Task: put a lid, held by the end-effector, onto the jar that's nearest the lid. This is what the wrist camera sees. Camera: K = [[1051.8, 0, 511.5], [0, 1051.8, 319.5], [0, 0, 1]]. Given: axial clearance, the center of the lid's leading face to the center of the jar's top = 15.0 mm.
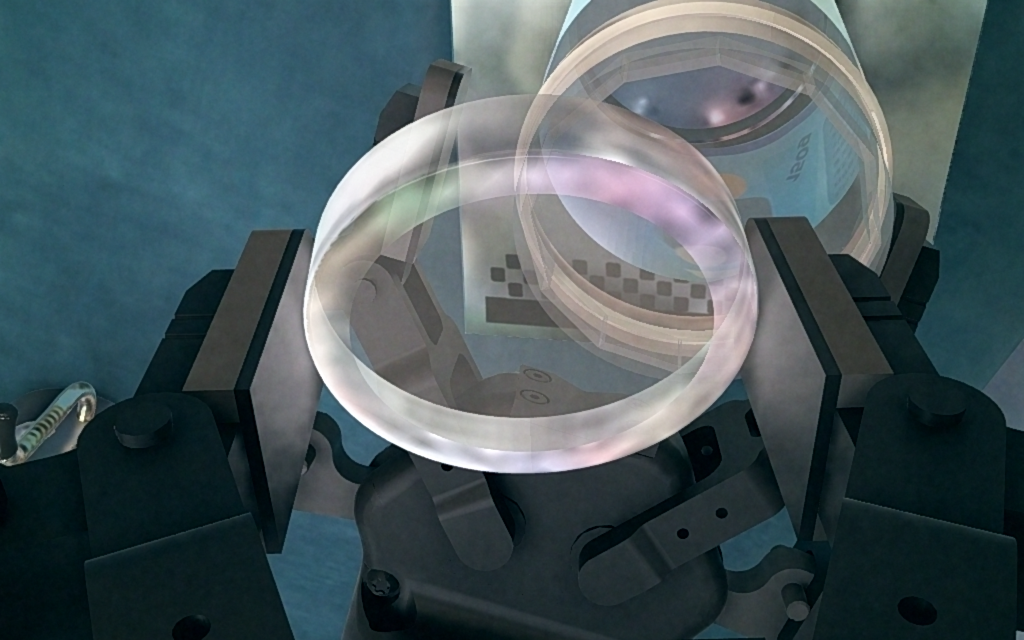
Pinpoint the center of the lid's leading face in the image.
(529, 278)
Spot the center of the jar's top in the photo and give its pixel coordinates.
(696, 224)
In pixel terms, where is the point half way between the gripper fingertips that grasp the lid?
(529, 297)
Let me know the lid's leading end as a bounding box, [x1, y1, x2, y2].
[313, 95, 744, 416]
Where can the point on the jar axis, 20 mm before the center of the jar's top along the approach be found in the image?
(697, 300)
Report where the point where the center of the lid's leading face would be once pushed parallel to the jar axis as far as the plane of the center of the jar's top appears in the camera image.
(543, 225)
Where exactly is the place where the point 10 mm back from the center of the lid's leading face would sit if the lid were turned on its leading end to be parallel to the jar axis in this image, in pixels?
(518, 320)
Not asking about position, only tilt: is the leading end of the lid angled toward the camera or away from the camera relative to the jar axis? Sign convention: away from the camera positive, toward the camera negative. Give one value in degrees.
-11
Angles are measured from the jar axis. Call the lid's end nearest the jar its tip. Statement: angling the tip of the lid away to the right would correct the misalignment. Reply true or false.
true
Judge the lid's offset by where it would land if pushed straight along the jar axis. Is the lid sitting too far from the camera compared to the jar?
Yes
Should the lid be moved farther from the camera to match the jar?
No
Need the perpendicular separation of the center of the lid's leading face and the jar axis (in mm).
21.4
